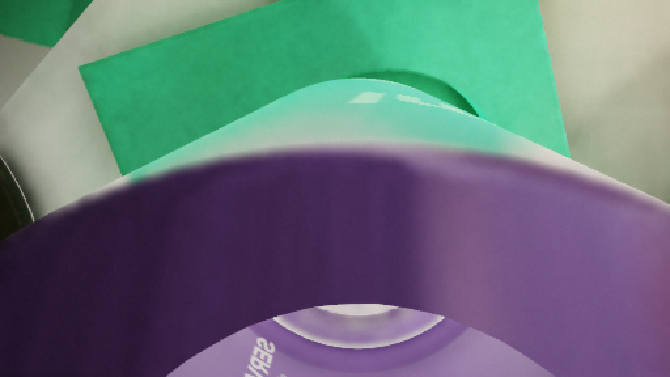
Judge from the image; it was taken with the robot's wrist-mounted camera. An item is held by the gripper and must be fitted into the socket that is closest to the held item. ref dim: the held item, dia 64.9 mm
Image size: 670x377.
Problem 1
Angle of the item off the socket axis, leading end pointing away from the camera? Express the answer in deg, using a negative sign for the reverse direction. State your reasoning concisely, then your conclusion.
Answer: Leading end at [357, 221]
50 mm back along its center line: [358, 313]
If it were straight, that would be at [361, 330]
The difference has a component of 16.3 px towards the camera
At about 6.23 px/mm, that's 16.3 / 6.23 = 2.6 mm
Its back end leans asin(2.6 / 50) = 3° that way, so its leading end points away from the camera
=> 3

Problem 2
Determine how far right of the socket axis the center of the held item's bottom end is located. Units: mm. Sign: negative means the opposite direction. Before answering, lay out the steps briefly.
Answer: Leading end at [357, 221], socket at [385, 194]
Gap along the axis ≈ 29.5 mm
Pushed straight in, it lands at [355, 187]
Its miss has a component of 28.8 px left
Scale that way ≈ 3.62 px/mm
Offset = 28.8 / 3.62 = 8.0 mm
=> -8.0

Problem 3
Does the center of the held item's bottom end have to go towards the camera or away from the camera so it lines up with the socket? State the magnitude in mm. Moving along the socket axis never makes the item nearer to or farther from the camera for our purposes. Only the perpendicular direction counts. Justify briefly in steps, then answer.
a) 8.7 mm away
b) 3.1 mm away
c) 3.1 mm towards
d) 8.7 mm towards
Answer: Leading end at [357, 221], socket at [385, 194]
Gap along the axis ≈ 29.5 mm
Pushed straight in, it lands at [355, 187]
Its miss has a component of 10.8 px towards the camera
Scale that way ≈ 3.48 px/mm
Offset = 10.8 / 3.48 = 3.1 mm
=> b
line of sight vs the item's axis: 16°
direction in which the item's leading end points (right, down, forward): [0.03, -0.21, 0.98]
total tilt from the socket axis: 3°
